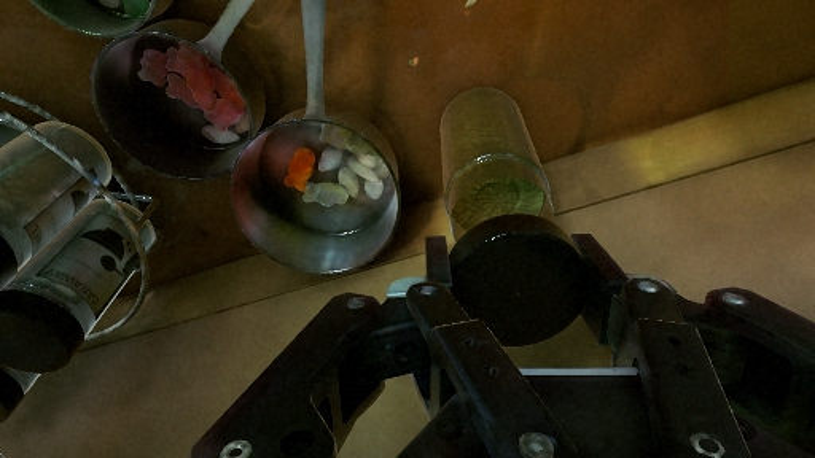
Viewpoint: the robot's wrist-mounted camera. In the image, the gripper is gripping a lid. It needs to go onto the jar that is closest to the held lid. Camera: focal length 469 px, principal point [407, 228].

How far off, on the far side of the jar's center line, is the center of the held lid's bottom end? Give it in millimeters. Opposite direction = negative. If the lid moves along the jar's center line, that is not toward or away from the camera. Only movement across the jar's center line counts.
-0.2

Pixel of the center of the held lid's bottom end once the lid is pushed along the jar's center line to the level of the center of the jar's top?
[496, 202]

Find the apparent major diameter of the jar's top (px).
93 px

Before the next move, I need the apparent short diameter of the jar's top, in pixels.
74 px

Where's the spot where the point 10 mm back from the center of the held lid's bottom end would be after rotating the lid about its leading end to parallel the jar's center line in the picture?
[515, 293]

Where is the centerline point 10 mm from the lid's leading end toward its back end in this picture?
[516, 289]

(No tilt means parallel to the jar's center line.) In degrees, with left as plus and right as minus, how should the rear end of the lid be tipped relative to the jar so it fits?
+3.1°

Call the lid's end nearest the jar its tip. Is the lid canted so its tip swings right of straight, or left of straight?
Left

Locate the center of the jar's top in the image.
[497, 202]

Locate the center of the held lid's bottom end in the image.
[511, 272]

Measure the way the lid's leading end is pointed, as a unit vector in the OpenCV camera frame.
[0.02, -0.47, 0.88]

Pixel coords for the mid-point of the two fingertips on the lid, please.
[505, 258]

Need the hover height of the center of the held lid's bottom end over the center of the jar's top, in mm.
42.5 mm

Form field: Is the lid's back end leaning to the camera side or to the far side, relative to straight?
The back end leans 8.6° to the camera side.
